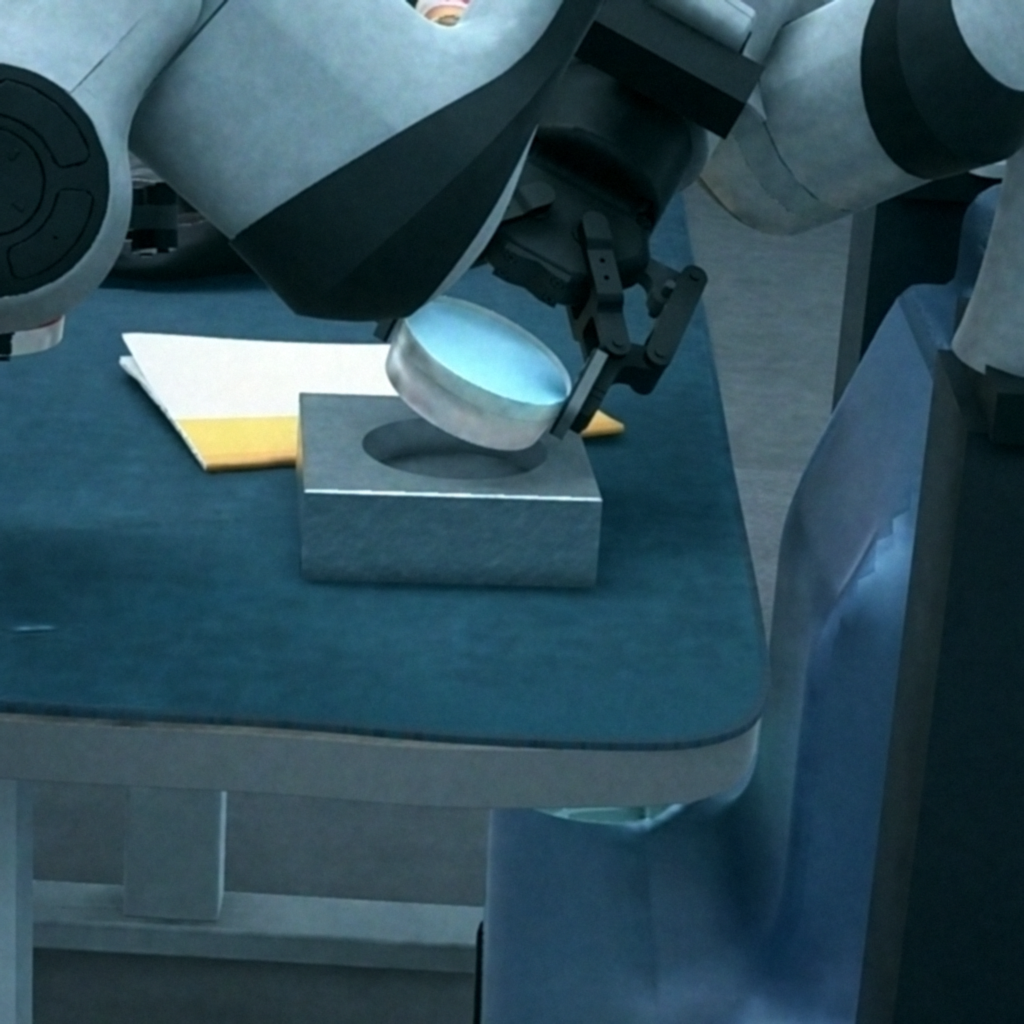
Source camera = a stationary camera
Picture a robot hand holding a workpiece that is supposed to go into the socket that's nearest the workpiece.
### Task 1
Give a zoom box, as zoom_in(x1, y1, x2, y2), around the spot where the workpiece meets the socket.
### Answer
zoom_in(320, 250, 640, 570)
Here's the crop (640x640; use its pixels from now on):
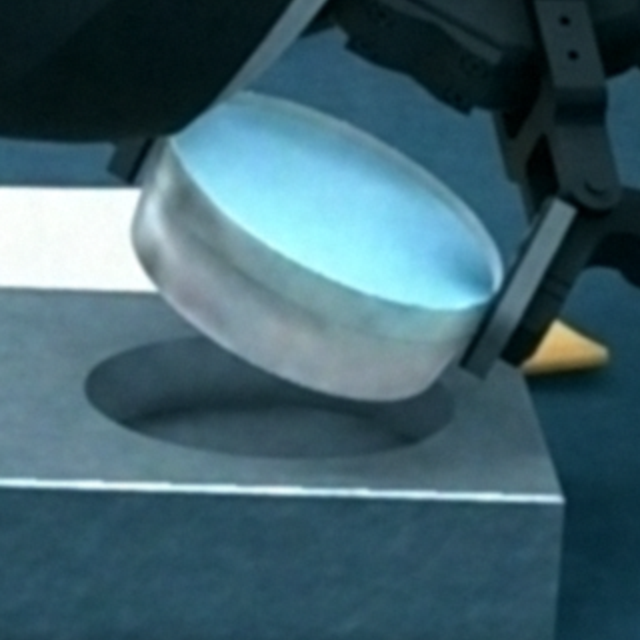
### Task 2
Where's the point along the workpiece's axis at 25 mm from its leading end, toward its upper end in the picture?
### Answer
[333, 204]
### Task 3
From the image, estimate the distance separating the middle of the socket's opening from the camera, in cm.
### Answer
121.1 cm
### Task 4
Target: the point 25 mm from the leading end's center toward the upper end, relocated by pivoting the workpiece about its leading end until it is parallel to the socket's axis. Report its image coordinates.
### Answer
[289, 187]
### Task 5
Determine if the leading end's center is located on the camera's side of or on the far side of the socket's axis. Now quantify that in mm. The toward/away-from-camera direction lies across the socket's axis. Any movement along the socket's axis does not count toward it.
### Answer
Camera's side, 1 mm
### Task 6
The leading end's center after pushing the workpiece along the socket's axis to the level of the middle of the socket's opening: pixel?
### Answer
[276, 396]
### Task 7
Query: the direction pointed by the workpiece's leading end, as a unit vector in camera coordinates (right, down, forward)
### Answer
[-0.44, 0.79, 0.43]
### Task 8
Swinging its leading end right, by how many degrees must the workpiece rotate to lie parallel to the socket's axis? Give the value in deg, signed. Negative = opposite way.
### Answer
23
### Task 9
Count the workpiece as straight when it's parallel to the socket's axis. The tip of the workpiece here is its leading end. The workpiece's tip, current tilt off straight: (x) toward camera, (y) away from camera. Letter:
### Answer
y
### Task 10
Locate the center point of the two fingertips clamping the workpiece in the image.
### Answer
[300, 264]
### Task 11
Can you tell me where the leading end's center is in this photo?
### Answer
[282, 300]
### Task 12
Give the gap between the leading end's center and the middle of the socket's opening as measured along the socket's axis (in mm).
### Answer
22 mm
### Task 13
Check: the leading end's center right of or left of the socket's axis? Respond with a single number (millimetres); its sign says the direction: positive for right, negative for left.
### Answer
1
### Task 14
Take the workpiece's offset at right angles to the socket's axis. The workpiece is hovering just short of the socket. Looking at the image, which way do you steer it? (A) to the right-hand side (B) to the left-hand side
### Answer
B
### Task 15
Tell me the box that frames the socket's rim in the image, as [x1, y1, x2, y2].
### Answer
[83, 335, 456, 458]
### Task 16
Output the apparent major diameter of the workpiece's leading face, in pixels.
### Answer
343 px
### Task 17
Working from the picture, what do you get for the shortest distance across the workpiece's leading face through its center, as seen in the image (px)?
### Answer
141 px
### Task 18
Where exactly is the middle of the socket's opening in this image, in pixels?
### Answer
[270, 395]
